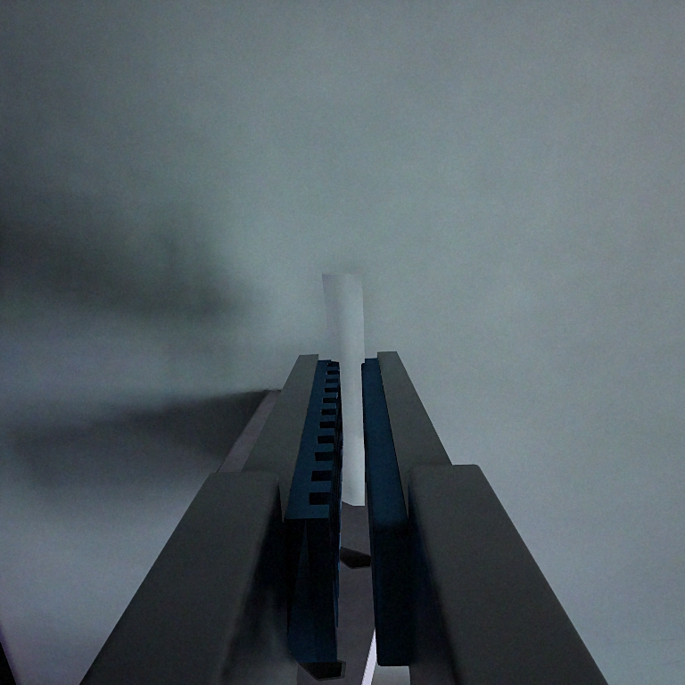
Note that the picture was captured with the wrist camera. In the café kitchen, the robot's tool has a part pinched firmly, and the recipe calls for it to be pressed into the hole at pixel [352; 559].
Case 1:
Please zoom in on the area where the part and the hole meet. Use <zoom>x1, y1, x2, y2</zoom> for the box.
<zoom>180, 380, 430, 630</zoom>
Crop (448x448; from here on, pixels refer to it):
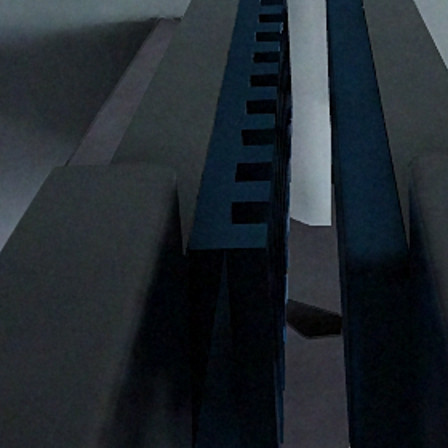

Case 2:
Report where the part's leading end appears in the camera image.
(309, 220)

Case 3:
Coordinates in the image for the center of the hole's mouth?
(308, 321)

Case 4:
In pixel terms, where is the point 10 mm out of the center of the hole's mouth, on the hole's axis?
(311, 269)

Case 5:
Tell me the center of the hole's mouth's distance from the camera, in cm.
10.7 cm

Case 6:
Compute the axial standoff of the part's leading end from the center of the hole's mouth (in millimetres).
8 mm

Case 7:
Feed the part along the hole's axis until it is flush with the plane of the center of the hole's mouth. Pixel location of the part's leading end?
(307, 261)

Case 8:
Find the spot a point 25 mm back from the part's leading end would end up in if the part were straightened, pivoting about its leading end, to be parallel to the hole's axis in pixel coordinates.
(318, 61)

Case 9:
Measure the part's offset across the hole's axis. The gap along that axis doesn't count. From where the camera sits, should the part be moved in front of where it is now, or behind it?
in front

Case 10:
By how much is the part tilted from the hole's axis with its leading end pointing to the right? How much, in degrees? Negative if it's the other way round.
4.8

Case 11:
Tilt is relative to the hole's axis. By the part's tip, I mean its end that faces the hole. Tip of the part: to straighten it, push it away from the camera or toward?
Away

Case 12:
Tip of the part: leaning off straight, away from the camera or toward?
Toward
